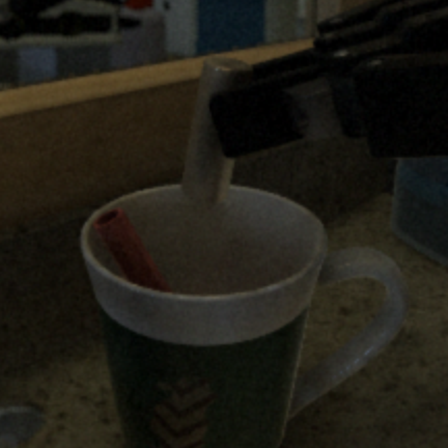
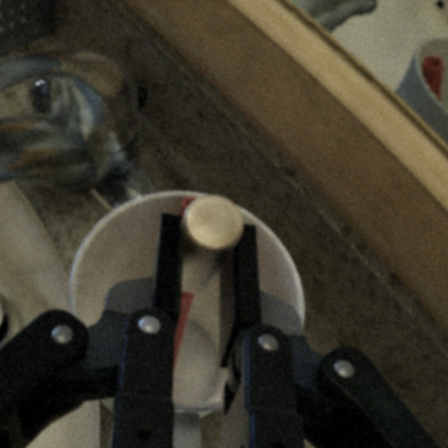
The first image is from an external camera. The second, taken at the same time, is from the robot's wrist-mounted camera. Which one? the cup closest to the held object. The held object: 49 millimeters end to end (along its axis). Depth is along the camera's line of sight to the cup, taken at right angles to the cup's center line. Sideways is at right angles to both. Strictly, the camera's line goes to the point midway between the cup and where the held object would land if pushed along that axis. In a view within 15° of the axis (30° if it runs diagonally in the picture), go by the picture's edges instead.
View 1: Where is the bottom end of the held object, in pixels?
[203, 193]
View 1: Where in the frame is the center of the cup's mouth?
[204, 231]
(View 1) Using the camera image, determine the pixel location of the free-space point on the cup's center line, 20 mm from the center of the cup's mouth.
[204, 182]
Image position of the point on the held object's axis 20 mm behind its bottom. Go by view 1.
[213, 142]
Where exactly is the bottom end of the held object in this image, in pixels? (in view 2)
[190, 271]
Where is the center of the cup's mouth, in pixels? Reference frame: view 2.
[191, 292]
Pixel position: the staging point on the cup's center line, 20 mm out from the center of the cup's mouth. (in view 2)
[202, 269]
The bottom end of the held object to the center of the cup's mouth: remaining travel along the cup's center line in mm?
17 mm
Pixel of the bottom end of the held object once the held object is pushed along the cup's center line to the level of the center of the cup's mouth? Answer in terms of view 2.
[181, 290]
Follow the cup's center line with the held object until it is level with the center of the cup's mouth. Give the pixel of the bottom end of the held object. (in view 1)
[203, 236]
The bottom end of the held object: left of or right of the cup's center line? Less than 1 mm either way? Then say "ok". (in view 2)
left
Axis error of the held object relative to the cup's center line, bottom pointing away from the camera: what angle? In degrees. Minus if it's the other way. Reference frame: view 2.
10
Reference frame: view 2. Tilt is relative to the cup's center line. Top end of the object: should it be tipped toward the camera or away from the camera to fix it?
away
